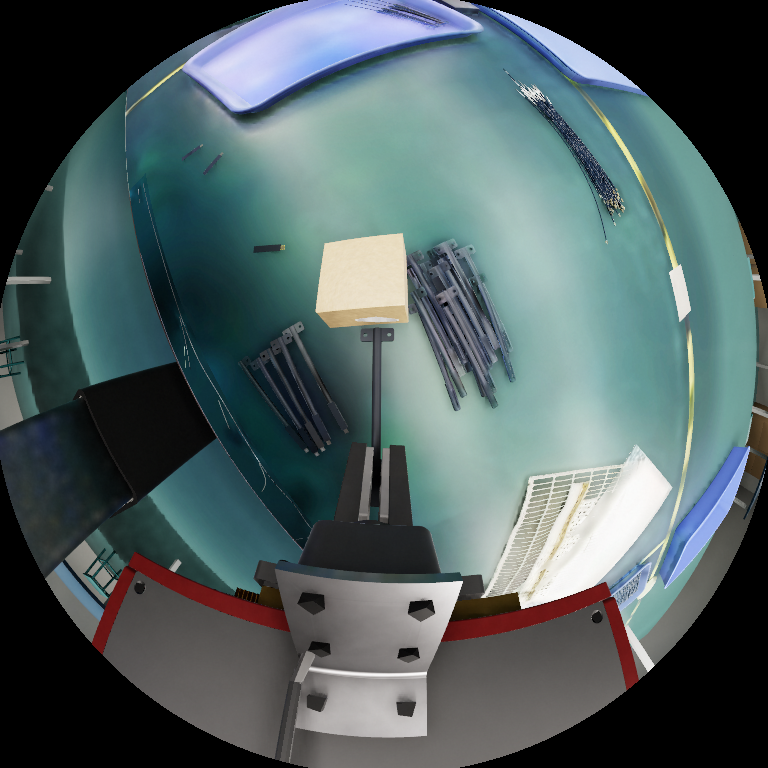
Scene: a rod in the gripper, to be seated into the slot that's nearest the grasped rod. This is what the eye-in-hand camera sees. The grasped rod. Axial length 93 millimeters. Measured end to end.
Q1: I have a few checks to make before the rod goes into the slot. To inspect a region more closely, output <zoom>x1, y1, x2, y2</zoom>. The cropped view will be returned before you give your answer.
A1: <zoom>290, 290, 460, 460</zoom>
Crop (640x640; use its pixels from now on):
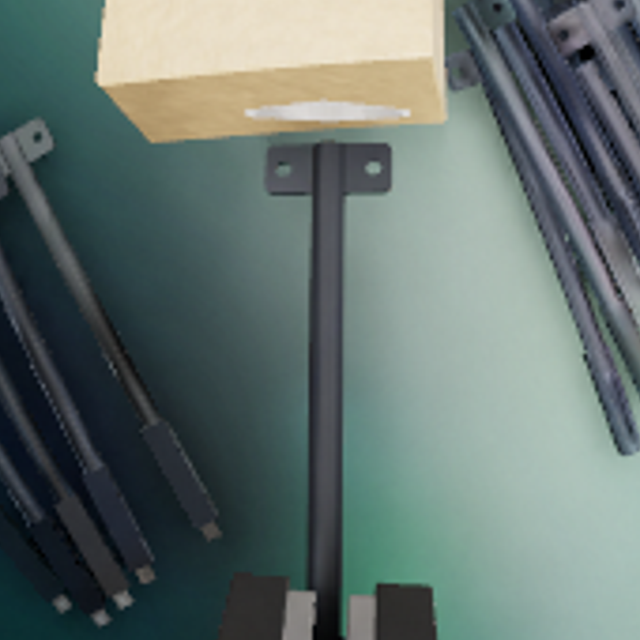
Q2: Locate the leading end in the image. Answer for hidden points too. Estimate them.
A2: (328, 144)
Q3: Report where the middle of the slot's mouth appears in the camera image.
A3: (327, 111)
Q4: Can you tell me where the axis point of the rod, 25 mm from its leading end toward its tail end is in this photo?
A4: (326, 314)
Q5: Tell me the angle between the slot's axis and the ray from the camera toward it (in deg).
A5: 65
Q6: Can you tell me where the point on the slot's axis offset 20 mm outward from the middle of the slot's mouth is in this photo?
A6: (324, 245)
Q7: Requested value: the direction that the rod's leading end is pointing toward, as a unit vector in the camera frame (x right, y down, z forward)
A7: [0.01, -0.98, 0.18]
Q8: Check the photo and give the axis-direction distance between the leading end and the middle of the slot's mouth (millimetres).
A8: 3.6
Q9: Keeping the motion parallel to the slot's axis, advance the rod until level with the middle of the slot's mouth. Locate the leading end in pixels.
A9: (329, 121)
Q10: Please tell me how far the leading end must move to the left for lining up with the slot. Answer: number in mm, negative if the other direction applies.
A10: 0.3
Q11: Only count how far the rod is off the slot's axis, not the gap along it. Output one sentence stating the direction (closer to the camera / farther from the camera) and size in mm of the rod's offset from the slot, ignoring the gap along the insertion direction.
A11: The rod is 3.6 mm farther from the camera.
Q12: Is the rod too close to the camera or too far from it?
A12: Too far
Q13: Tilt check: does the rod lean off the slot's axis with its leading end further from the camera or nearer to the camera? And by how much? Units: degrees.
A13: 1 degree nearer
